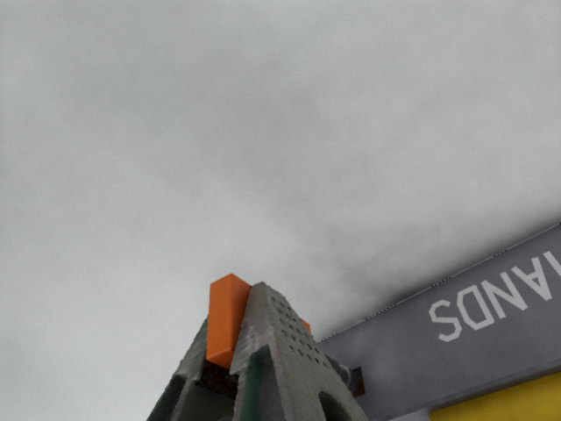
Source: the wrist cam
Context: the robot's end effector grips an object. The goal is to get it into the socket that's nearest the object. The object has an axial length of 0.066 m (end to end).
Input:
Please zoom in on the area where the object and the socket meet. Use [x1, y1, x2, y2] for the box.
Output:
[310, 321, 410, 421]
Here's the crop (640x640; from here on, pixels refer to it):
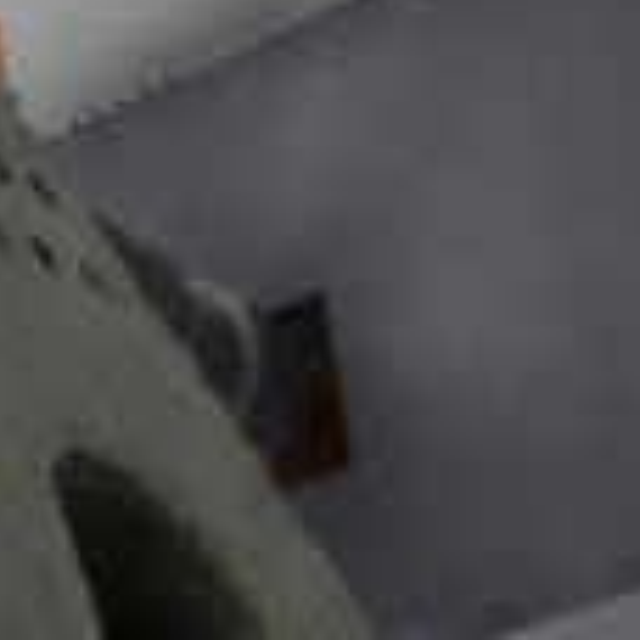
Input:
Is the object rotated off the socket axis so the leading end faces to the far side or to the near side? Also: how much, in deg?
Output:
Far side, 13°
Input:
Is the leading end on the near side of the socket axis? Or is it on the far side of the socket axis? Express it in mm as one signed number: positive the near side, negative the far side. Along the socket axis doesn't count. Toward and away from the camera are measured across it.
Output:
0
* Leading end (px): [244, 391]
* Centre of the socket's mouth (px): [268, 403]
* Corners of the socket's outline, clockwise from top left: [189, 346], [324, 289], [354, 465], [210, 520]
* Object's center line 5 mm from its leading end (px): [201, 368]
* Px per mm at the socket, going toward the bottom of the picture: 19.5
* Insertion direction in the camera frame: [0.70, 0.56, 0.44]
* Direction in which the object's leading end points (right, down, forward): [0.57, 0.54, 0.62]
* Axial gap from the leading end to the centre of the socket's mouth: 2 mm
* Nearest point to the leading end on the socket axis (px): [239, 387]
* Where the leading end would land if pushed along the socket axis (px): [272, 407]
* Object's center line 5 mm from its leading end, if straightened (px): [185, 358]
